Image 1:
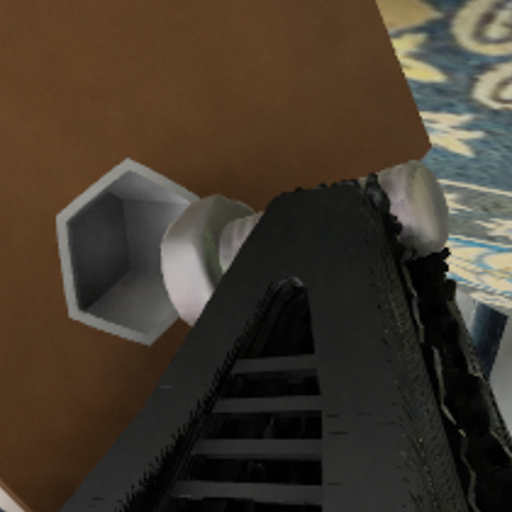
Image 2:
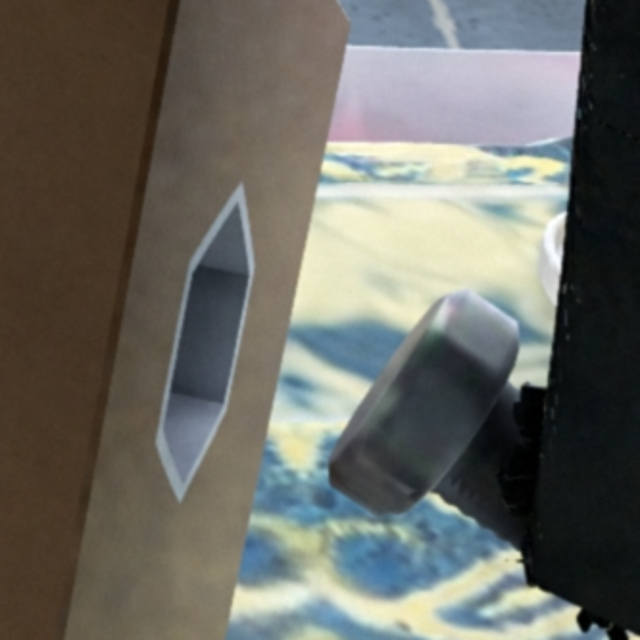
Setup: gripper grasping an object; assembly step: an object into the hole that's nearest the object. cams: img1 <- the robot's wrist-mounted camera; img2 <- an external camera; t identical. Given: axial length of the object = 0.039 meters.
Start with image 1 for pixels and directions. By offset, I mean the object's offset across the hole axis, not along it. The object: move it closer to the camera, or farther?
Closer
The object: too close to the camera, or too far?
Too far
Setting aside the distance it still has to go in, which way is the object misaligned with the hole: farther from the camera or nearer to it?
Farther
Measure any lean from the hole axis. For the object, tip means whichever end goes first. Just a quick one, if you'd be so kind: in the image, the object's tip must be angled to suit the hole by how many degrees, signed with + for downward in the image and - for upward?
-21°
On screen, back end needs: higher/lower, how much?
Lower, 21°
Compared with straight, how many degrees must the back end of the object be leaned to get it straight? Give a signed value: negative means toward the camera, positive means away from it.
-11°
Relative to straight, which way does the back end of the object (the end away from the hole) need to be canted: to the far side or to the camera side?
Camera side
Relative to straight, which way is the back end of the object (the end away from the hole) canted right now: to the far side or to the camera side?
Far side
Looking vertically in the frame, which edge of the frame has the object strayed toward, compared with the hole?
The bottom edge
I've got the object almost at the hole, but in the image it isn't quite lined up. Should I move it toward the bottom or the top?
top
